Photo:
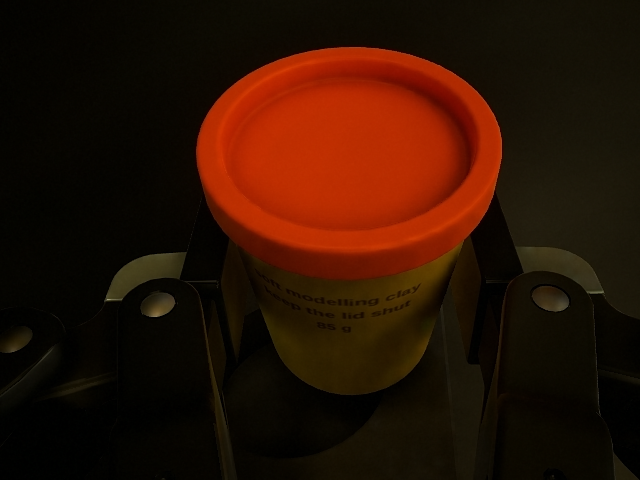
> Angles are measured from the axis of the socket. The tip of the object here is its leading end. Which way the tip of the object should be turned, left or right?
It should be turned to the right.

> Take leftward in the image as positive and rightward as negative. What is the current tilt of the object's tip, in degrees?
3°

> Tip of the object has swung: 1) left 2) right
1

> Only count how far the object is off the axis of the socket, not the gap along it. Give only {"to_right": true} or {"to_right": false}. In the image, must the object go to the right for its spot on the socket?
{"to_right": false}

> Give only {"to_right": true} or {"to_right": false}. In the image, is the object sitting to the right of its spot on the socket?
{"to_right": true}

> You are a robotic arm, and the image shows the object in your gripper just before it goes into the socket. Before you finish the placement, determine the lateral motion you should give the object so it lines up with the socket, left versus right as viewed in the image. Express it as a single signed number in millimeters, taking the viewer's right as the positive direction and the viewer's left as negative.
-14 mm

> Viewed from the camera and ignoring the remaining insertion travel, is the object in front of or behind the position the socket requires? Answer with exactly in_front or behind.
behind

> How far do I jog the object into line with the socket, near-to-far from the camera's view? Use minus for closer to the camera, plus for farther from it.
-7 mm

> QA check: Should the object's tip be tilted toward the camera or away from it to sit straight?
The tip should be tilted 8° toward the camera.
